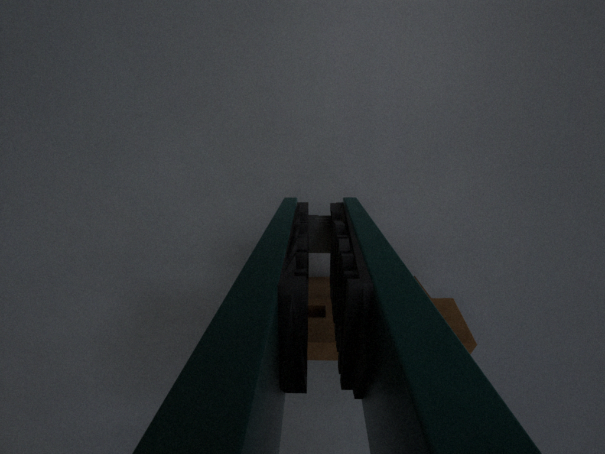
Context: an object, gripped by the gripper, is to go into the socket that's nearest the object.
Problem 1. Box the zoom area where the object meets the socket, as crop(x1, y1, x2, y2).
crop(220, 190, 380, 350)
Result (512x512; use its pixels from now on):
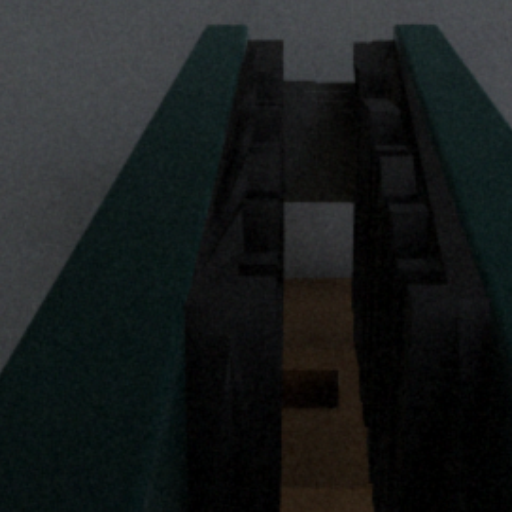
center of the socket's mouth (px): (300, 388)
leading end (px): (314, 191)
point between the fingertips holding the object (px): (319, 146)
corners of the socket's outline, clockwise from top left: (263, 369), (338, 369), (339, 407), (262, 407)
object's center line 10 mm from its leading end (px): (315, 105)
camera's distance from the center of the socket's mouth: 11.2 cm
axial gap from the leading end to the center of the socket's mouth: 32.7 mm
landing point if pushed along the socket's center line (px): (319, 374)
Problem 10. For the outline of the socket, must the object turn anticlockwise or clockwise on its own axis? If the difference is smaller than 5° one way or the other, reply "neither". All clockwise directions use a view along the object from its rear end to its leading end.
neither
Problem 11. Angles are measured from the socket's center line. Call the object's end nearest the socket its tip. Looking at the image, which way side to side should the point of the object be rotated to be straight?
Right
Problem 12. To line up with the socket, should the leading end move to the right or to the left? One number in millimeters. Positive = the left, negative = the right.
2.4
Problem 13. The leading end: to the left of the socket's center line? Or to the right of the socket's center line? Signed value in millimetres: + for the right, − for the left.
2.4
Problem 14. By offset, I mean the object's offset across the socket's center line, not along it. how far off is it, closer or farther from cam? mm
farther, 2.1 mm
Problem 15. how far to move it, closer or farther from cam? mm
closer, 2.1 mm
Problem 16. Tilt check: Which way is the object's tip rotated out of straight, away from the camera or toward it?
The tip is rotated 13.3° toward the camera.
